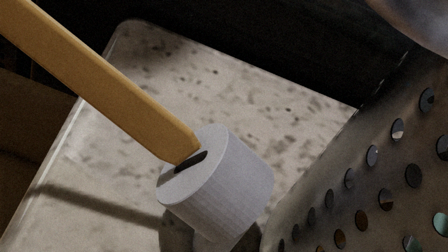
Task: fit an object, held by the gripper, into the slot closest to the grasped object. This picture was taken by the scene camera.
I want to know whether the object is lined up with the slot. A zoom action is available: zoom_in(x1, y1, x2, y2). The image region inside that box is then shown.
zoom_in(70, 50, 240, 220)
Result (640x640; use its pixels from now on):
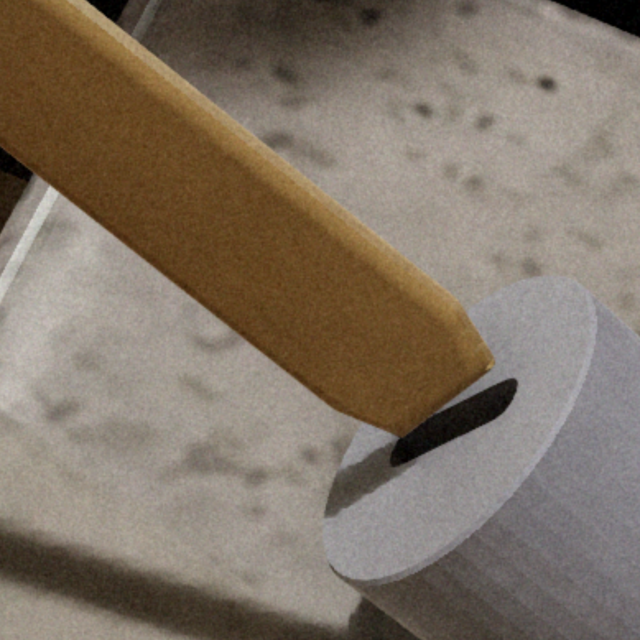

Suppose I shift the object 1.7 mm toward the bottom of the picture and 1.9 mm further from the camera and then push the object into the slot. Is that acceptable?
Not yet. Turn the object 16.4 deg clockwise, as seen from its back end. Then make that move, and slide it straight in.

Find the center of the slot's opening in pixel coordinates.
(452, 422)

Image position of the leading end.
(449, 399)

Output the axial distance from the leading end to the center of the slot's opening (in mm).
2.9

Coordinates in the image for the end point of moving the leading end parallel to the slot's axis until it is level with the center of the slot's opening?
(468, 415)

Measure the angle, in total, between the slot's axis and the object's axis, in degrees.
0.4
